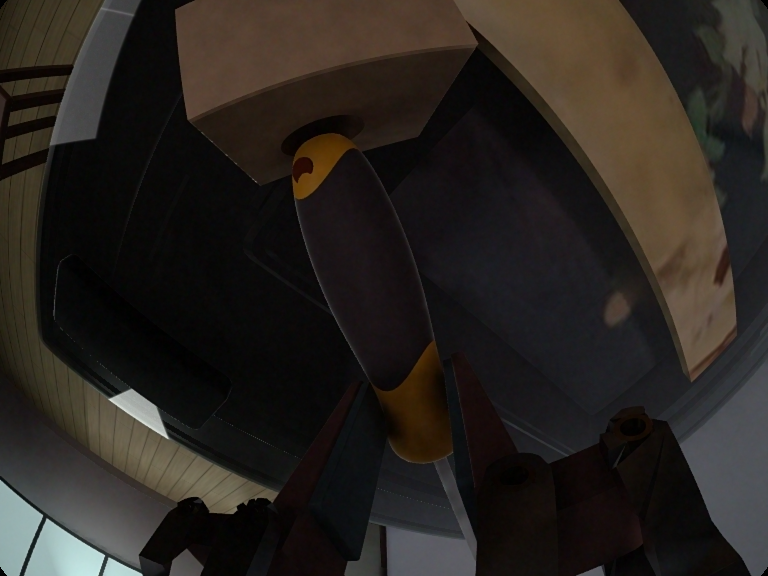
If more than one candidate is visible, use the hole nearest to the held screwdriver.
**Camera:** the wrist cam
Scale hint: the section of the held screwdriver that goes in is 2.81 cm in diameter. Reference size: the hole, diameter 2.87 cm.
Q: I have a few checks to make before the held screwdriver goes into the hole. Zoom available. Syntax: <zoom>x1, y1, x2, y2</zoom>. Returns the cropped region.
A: <zoom>180, 10, 600, 430</zoom>
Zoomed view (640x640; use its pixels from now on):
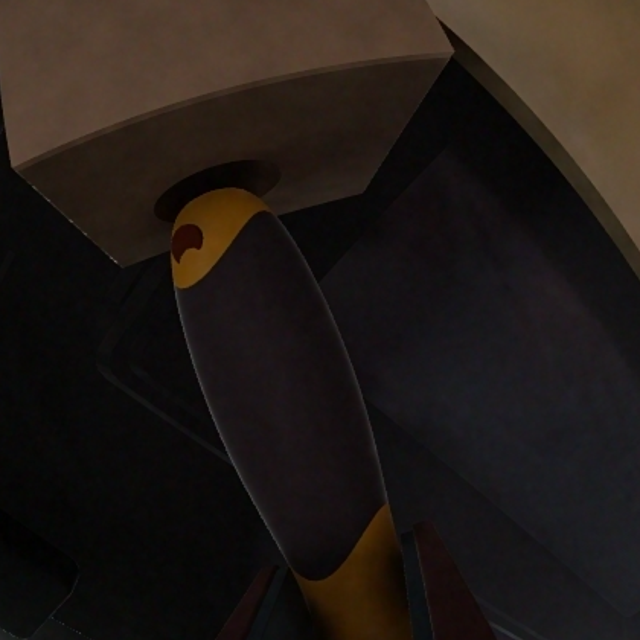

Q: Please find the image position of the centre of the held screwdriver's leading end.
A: [210, 199]

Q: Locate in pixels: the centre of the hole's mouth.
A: [218, 193]

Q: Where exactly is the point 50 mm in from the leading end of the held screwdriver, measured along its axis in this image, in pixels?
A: [292, 420]

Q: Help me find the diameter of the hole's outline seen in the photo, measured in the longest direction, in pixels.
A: 134 px

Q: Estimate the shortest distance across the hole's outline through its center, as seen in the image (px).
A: 49 px

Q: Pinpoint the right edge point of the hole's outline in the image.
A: [282, 173]

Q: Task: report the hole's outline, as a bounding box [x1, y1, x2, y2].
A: [153, 159, 282, 222]

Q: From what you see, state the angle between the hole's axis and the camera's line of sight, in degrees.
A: 68 degrees

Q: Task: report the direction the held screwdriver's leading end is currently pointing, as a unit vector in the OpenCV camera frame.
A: [-0.35, -0.93, -0.11]

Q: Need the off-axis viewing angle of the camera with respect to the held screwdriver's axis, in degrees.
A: 68 degrees

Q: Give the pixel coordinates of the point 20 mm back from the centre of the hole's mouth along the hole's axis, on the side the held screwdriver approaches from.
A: [246, 276]

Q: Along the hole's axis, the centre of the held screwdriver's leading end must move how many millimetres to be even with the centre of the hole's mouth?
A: 1.5 mm

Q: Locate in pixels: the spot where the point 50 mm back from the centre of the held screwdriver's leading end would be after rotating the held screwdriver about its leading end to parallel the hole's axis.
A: [285, 423]

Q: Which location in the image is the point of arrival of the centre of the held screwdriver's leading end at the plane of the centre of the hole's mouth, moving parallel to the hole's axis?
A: [208, 193]

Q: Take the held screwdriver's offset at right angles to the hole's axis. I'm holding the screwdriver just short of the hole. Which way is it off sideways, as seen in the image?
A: Left.

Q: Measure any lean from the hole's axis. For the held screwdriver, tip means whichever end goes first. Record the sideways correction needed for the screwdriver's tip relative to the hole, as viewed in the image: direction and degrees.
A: Right, 2°

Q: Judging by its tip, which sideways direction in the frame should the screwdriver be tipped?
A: Right

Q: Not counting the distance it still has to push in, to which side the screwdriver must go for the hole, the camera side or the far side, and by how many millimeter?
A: To the far side, 1.8 mm.

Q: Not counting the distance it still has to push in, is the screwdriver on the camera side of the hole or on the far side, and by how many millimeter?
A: On the camera side, 1.8 mm.

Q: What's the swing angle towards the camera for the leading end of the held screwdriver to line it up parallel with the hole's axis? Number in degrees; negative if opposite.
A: 1
